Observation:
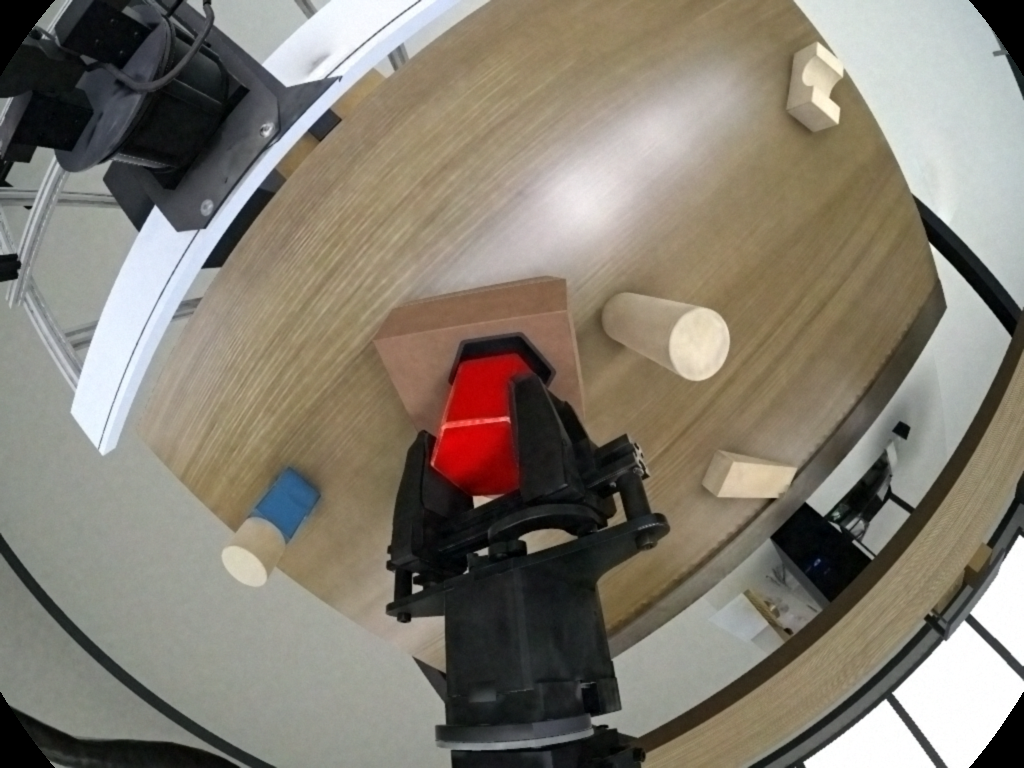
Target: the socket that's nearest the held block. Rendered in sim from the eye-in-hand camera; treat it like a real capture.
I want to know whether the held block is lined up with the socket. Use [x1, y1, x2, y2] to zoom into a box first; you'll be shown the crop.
[350, 260, 590, 500]
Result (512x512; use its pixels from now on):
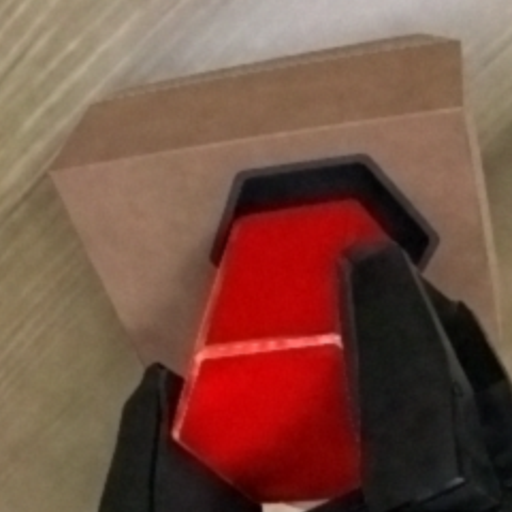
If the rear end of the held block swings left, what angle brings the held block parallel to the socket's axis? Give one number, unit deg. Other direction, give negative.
+1
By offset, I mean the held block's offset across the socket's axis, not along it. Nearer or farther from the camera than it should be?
farther
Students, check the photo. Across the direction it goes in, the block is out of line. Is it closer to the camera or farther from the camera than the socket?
Farther
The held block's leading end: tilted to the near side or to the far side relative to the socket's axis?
far side
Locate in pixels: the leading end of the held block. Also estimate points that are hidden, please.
(314, 285)
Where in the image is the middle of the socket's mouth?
(322, 249)
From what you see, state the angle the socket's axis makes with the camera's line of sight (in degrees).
39°
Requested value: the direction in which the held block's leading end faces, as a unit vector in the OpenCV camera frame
[0.07, -0.57, 0.82]
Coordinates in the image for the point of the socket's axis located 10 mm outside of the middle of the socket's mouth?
(316, 281)
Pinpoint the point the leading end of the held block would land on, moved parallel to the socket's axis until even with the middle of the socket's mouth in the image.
(319, 257)
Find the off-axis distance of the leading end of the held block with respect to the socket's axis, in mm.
2.3 mm
